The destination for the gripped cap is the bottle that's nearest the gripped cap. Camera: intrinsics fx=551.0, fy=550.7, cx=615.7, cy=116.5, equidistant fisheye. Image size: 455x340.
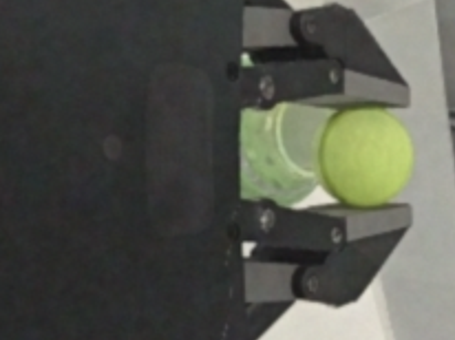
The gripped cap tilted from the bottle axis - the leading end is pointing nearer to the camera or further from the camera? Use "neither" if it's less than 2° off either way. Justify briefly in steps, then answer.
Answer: If it were straight, the gripped cap would be seen about 39° from end-on
It's seen about 16° from end-on
Its tail end leans 39 - 16 = 23° nearer to the camera, so its leading end points further from the camera
So: further
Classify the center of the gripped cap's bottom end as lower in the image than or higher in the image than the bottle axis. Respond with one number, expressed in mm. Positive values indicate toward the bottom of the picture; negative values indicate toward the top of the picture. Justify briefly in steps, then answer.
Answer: Leading end at [357, 156], bottle at [331, 129]
Gap along the axis ≈ 8.6 mm
Pushed straight on, it lands at [340, 157]
Its miss has a component of 27.8 px toward the bottom of the picture
Scale that way ≈ 3.2 px/mm
Offset = 27.8 / 3.2 = 8.7 mm
So: +8.7
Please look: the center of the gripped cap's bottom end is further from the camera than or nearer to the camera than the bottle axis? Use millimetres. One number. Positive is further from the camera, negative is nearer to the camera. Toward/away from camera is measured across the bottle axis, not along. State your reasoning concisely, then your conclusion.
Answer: Leading end at [357, 156], bottle at [331, 129]
Gap along the axis ≈ 8.6 mm
Pushed straight on, it lands at [340, 157]
Its miss has a component of 6.9 px further from the camera
Scale that way ≈ 2.45 px/mm
Offset = 6.9 / 2.45 = 2.8 mm
So: +2.8
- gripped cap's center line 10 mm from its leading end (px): [366, 156]
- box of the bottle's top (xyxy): [298, 89, 362, 170]
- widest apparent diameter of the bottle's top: 81 px
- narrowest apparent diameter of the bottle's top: 64 px
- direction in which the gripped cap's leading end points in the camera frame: [-0.68, 0.07, 0.73]
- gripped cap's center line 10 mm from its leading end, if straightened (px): [378, 155]
